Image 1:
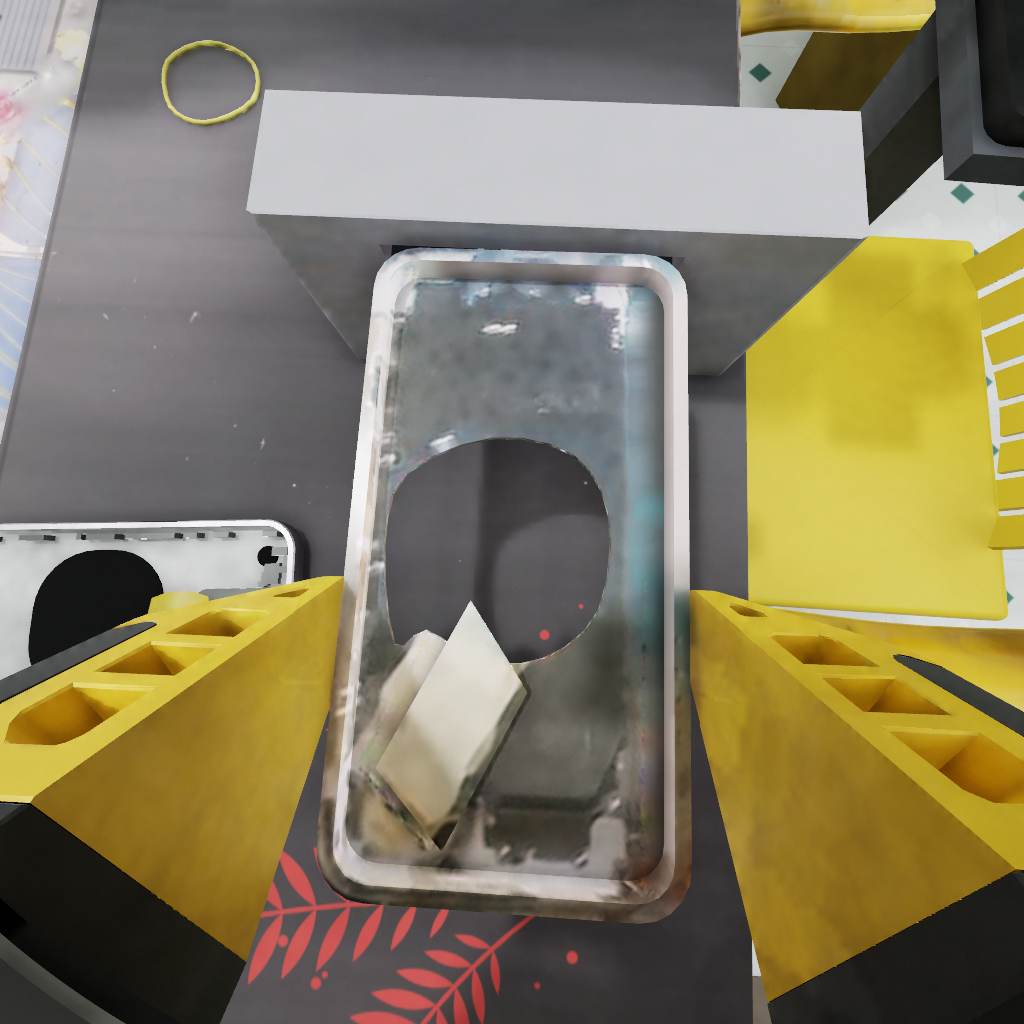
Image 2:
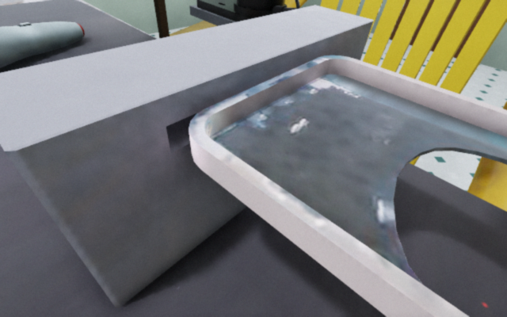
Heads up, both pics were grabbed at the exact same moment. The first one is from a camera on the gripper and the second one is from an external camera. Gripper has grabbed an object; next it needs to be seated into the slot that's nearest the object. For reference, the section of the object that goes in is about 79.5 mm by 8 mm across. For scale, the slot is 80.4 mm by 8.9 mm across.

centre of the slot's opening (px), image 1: (530, 263)
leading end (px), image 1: (530, 262)
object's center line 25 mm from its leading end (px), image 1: (526, 350)
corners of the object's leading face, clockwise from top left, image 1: (399, 246), (664, 254), (654, 276), (408, 269)
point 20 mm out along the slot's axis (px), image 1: (527, 331)
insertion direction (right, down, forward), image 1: [0.05, -0.99, 0.13]
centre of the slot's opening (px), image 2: (266, 93)
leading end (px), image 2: (270, 89)
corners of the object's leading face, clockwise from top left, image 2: (189, 115), (325, 54), (320, 73), (191, 139)
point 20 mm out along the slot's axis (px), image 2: (313, 117)
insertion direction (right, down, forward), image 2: [-0.73, -0.49, 0.48]
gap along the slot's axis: 0.17 cm
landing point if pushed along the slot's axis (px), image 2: (267, 87)
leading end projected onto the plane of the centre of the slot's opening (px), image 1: (530, 256)
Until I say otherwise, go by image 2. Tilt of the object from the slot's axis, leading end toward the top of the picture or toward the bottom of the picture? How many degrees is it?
0°
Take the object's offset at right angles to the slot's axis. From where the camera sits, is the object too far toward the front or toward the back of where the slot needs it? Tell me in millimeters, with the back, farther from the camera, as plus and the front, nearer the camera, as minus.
-1.4 mm
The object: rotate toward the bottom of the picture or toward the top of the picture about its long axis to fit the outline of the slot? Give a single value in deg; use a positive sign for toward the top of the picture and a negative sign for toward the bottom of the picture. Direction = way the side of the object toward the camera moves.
1
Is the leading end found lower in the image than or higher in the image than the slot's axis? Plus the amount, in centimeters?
0.20 cm higher
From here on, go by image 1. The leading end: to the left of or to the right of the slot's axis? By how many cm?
0.01 cm left
